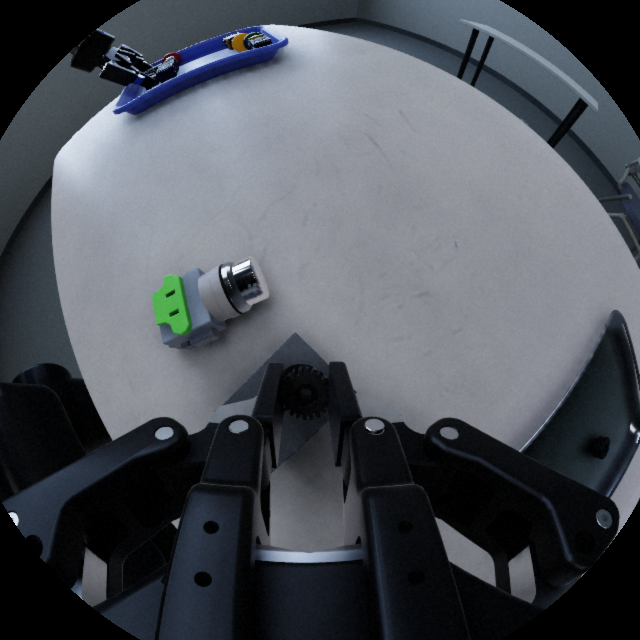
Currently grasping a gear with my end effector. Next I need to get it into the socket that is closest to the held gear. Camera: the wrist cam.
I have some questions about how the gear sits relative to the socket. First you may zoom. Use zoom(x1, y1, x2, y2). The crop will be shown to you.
zoom(240, 340, 350, 450)
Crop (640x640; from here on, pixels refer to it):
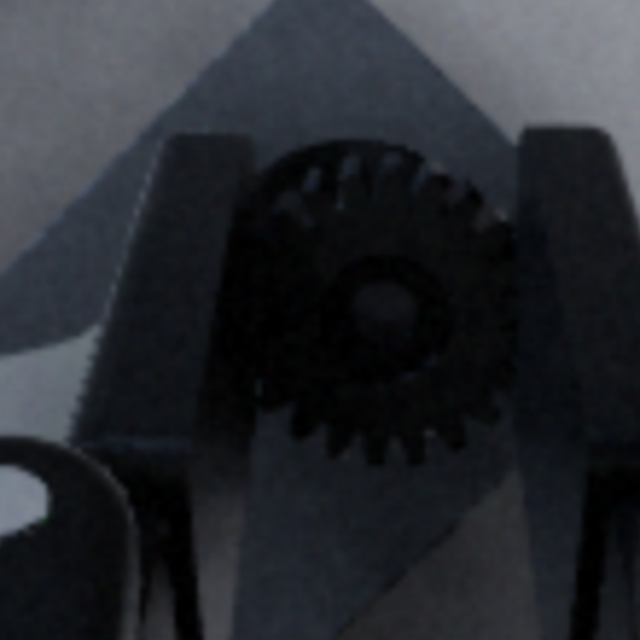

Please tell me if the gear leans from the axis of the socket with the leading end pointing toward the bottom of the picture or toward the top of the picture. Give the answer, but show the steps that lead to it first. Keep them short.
Leading end at [384, 291]
10 mm back along its center line: [384, 315]
If it were straight, that would be at [372, 301]
The difference has a component of 13.8 px toward the bottom of the picture
At about 14.03 px/mm, that's 13.8 / 14.03 = 1.0 mm
Its tail end leans asin(1.0 / 10) = 6° that way, so its leading end points toward the top of the picture
Final answer: up

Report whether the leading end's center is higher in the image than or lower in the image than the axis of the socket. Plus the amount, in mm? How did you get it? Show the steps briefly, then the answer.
Leading end at [384, 291], socket at [352, 281]
Gap along the axis ≈ 5.3 mm
Pushed straight in, it lands at [390, 286]
Its miss has a component of 4.5 px toward the bottom of the picture
Scale that way ≈ 12.26 px/mm
Offset = 4.5 / 12.26 = 0.4 mm
Final answer: 0.4 mm lower

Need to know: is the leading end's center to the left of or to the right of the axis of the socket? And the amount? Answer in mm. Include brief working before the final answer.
Leading end at [384, 291], socket at [352, 281]
Gap along the axis ≈ 5.3 mm
Pushed straight in, it lands at [390, 286]
Its miss has a component of 37.1 px to the right
Scale that way ≈ 12.38 px/mm
Offset = 37.1 / 12.38 = 3.0 mm
Final answer: 3.0 mm right
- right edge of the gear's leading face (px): [526, 289]
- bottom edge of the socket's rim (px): [353, 423]
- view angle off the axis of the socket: 7 degrees
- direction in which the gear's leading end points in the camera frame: [-0.05, 0.11, 0.99]
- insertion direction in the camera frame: [0.03, 0.20, 0.98]
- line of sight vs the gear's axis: 10 degrees
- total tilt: 7 degrees
